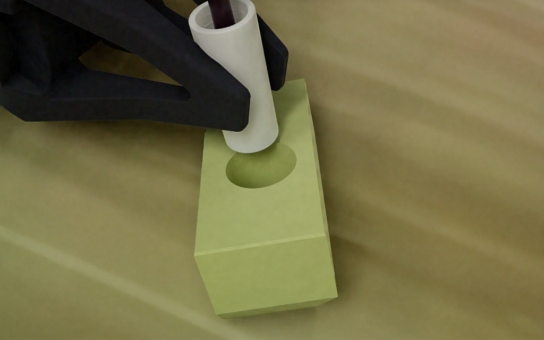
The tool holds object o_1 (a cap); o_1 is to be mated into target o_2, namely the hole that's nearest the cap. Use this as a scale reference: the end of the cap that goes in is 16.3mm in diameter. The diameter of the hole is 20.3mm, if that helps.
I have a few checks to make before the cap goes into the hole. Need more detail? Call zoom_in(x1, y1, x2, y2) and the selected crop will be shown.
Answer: zoom_in(60, 0, 380, 320)
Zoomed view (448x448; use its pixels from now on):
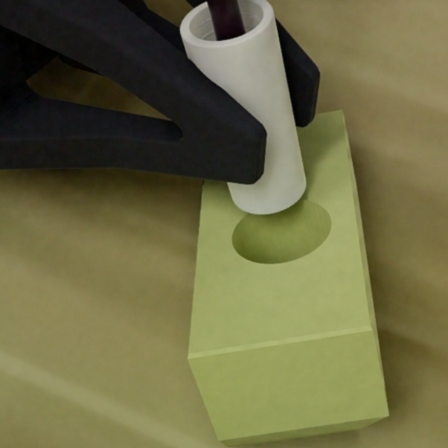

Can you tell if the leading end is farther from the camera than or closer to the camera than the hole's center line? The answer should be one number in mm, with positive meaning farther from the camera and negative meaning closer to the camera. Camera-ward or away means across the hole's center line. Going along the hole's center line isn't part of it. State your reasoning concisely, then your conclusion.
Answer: Leading end at [269, 189], hole at [281, 230]
Gap along the axis ≈ 2.8 mm
Pushed straight in, it lands at [271, 199]
Its miss has a component of 32.0 px farther from the camera
Scale that way ≈ 2.89 px/mm
Offset = 32.0 / 2.89 = 11.1 mm
Final answer: 11.1

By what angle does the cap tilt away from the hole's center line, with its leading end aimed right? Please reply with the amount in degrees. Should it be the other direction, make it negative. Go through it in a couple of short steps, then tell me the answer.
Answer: Leading end at [269, 189]
30 mm back along its center line: [238, 69]
If it were straight, that would be at [236, 61]
The difference has a component of 0.5 px right
At about 5.37 px/mm, that's 0.5 / 5.37 = 0.1 mm
Its tail end leans asin(0.1 / 30) = 0° that way
Final answer: 0

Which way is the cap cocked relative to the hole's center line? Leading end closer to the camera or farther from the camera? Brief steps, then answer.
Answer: Leading end at [269, 189]
30 mm back along its center line: [238, 69]
If it were straight, that would be at [236, 61]
The difference has a component of 7.6 px closer to the camera
At about 2.46 px/mm, that's 7.6 / 2.46 = 3.1 mm
Its tail end leans asin(3.1 / 30) = 6° that way, so its leading end points farther from the camera
Final answer: Farther

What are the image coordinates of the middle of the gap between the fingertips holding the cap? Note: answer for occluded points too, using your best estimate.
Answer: [290, 129]

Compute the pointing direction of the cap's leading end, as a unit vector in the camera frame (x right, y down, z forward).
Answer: [0.16, 0.70, 0.69]

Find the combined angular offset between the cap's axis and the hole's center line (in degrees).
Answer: 6
